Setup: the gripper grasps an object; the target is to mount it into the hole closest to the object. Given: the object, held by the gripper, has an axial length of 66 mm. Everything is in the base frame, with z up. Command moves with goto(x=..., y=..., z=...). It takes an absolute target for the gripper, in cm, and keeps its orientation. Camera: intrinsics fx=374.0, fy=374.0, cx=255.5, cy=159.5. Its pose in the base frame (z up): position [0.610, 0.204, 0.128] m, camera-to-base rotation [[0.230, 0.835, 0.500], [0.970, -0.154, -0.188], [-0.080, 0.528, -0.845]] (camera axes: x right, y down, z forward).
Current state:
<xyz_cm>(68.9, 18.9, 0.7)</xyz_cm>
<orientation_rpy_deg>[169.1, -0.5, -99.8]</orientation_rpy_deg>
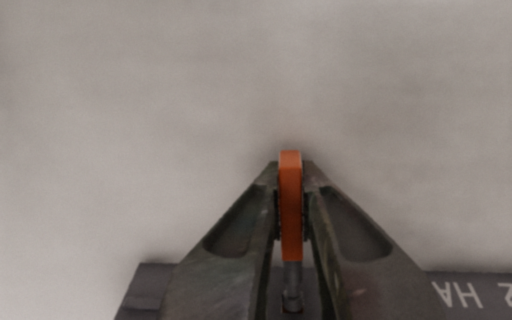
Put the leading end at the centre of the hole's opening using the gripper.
goto(x=69.3, y=18.8, z=0.3)
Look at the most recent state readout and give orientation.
[169.1, -0.5, -99.8]
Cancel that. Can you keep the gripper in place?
goto(x=68.9, y=18.9, z=0.7)
